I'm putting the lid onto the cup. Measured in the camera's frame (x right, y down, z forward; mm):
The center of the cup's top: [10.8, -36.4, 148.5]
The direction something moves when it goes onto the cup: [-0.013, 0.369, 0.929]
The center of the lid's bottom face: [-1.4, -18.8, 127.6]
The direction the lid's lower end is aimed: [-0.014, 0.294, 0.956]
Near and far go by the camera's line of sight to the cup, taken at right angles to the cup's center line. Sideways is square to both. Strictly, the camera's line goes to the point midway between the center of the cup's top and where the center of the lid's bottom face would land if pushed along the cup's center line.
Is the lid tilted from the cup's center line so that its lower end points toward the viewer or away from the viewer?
Away
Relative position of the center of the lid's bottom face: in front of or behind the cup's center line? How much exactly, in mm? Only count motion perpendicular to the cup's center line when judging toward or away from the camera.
In front, 25 mm
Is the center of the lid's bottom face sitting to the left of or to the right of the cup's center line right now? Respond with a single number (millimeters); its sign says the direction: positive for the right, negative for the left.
-10
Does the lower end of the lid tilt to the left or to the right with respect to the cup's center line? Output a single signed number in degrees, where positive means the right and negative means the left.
0
